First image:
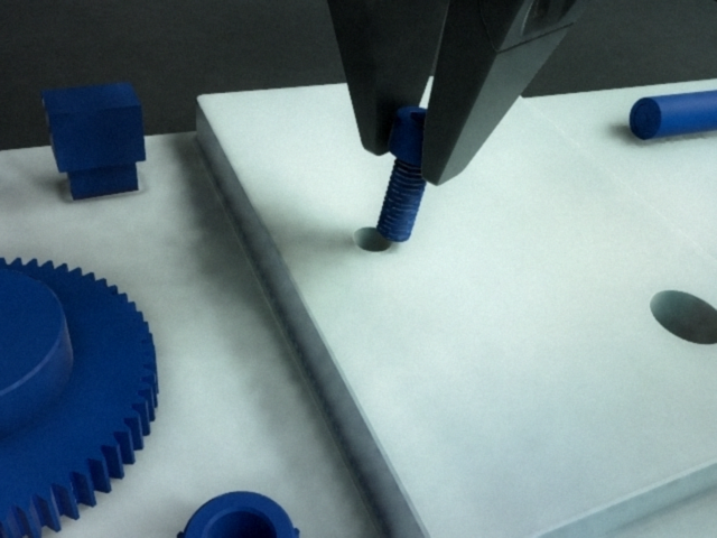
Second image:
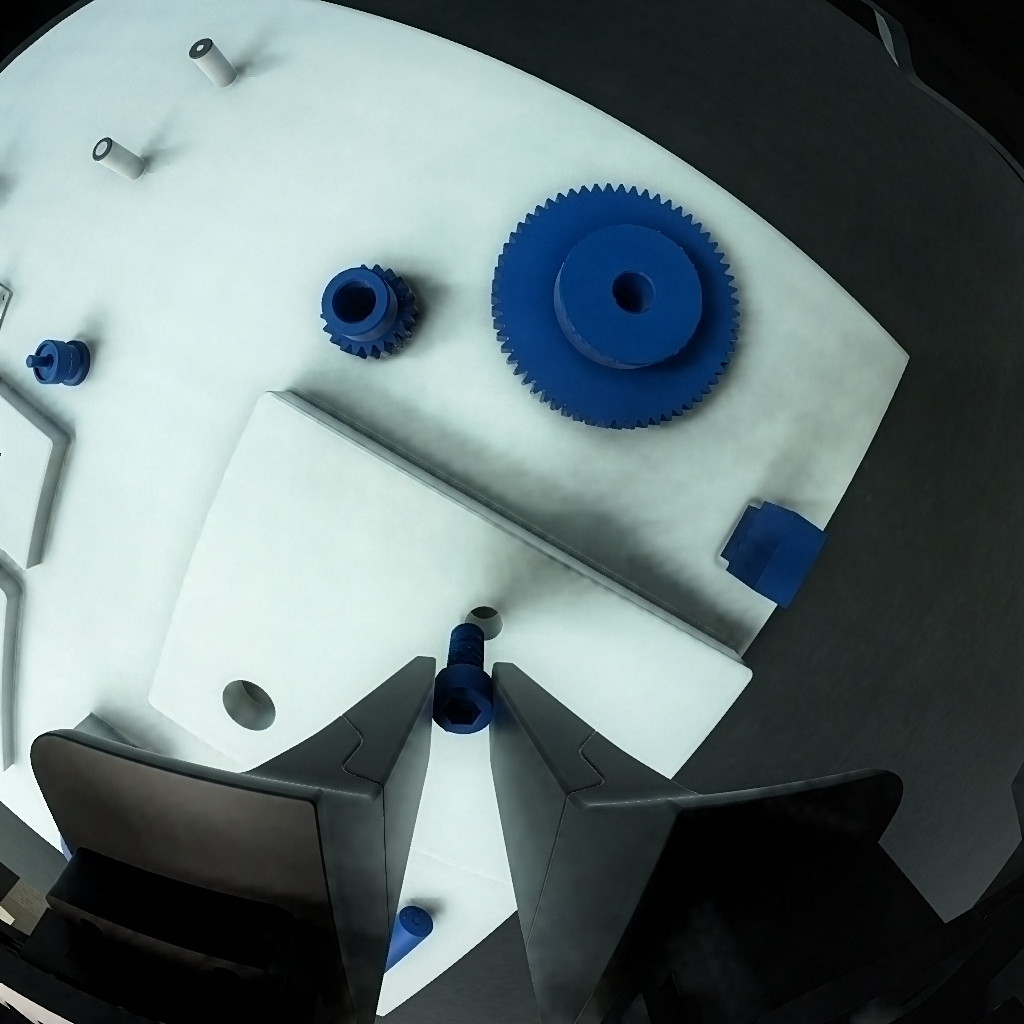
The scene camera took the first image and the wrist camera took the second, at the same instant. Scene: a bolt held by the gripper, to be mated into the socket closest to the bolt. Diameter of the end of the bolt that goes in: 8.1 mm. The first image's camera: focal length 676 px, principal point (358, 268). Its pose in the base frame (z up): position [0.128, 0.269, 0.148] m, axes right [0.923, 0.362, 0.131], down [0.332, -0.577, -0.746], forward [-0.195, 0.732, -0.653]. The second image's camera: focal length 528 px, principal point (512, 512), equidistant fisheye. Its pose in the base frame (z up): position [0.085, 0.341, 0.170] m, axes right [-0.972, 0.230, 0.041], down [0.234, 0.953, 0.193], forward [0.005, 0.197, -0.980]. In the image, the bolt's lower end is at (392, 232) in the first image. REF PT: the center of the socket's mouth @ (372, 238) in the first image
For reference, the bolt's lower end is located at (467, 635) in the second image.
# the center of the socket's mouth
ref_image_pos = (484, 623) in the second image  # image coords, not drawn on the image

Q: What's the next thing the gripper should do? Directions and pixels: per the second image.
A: Tilt the bolt's rear end 8° closer to the camera, pivoting on its leading end. Move the bolt 4 mm right and 2 mm closer to the camera. Then slide it straight in.
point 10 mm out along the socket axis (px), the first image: (378, 204)
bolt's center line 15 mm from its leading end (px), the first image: (409, 175)
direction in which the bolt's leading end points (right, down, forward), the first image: [-0.21, 0.80, 0.56]
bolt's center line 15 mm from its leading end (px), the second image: (464, 672)
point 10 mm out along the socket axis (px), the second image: (483, 641)
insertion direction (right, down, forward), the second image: [-0.04, -0.19, 0.98]
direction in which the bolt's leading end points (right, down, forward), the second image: [-0.03, -0.32, 0.95]
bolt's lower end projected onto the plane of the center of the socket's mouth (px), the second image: (468, 630)
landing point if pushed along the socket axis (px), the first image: (390, 242)
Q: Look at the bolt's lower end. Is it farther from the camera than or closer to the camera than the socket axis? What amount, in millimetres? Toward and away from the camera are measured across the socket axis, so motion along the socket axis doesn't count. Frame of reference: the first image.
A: 0 mm
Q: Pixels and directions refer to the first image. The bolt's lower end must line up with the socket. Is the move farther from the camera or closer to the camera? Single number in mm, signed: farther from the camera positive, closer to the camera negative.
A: 0
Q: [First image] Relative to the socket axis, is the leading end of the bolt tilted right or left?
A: left
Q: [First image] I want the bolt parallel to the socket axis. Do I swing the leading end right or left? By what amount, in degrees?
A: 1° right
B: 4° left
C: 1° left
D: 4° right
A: D
